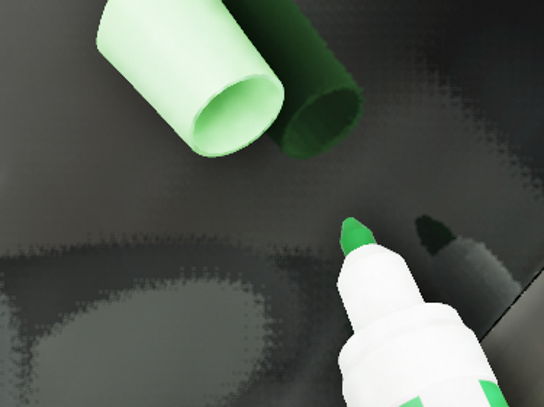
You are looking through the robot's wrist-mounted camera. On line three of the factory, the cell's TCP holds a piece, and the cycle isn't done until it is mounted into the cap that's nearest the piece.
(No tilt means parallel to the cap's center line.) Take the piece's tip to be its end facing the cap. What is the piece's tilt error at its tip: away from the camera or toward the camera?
The tip is off by 8° away from the camera.

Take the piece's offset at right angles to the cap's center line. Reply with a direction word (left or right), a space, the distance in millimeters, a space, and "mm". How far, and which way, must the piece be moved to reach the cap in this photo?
left 2.5 mm

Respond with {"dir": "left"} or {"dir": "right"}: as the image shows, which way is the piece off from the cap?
{"dir": "right"}

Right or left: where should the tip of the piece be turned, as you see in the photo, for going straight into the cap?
left

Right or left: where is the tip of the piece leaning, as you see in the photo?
right
